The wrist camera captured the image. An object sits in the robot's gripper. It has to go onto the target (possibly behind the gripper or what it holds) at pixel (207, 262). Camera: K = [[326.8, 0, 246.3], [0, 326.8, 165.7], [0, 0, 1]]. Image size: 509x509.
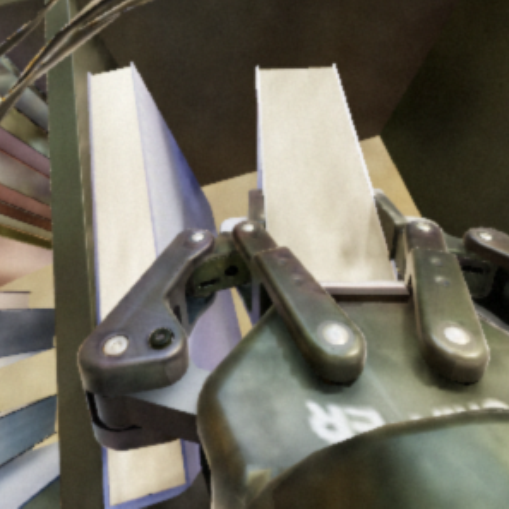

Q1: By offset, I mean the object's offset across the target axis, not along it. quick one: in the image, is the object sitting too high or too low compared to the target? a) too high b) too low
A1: b
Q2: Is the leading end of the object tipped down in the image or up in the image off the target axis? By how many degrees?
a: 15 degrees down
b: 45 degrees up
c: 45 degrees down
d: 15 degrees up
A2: d
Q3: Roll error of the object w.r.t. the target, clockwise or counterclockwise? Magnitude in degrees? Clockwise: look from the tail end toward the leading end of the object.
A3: clockwise, 9 degrees
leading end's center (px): [261, 274]
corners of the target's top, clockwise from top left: [130, 58], [211, 206], [253, 385], [191, 487]
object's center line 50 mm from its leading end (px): [327, 273]
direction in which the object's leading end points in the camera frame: [-1.00, 0.03, 0.02]
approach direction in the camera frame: [-0.96, 0.28, -0.04]
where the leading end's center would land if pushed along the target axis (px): [211, 290]
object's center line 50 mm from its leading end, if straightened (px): [324, 255]
